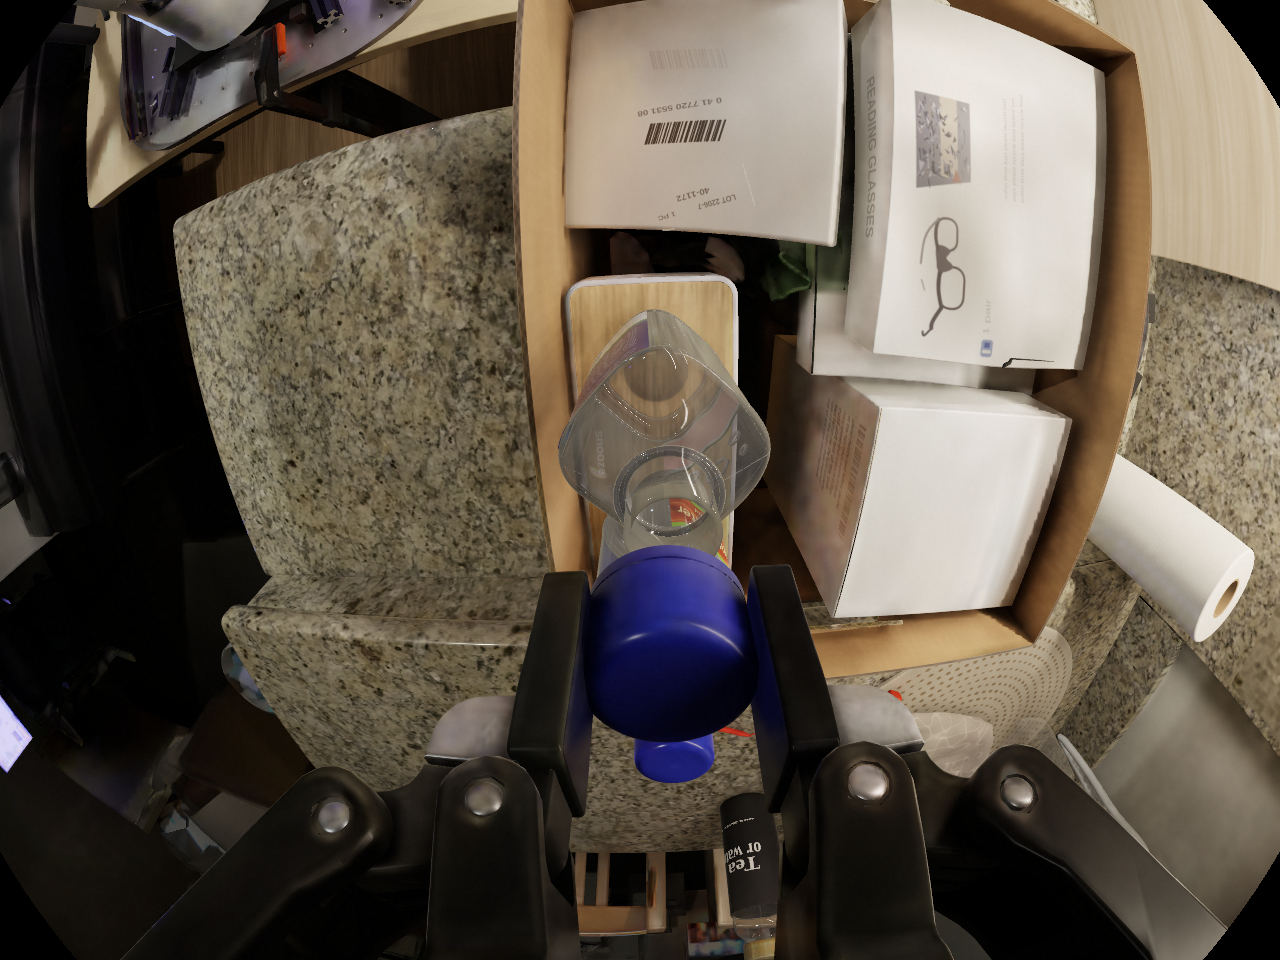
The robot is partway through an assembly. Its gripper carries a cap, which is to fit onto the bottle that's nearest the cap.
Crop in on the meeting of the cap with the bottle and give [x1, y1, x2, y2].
[460, 420, 810, 770]
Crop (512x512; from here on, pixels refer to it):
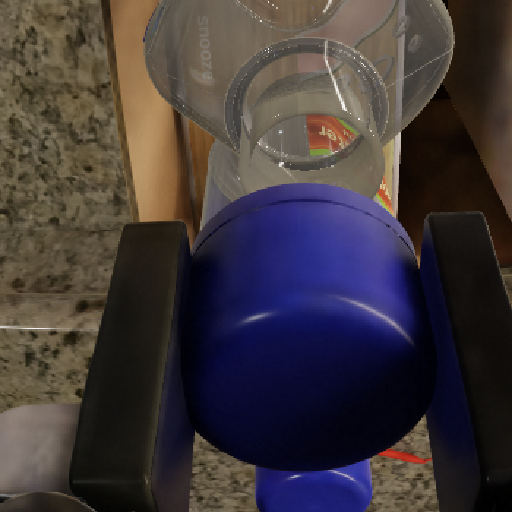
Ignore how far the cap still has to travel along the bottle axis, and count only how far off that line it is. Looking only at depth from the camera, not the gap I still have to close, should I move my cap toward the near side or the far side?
Toward the far side.
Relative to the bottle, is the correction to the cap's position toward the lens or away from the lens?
Away from the lens
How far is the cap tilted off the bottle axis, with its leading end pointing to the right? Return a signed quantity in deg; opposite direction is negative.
1
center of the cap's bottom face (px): (302, 279)
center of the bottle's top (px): (312, 170)
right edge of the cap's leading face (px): (417, 269)
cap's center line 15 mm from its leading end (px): (304, 359)
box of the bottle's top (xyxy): [239, 105, 385, 228]
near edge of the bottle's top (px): (307, 104)
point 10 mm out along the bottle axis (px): (315, 203)
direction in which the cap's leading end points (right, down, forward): [0.02, -0.41, 0.91]
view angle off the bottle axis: 32°
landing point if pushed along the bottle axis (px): (294, 152)
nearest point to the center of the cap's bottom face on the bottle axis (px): (324, 299)
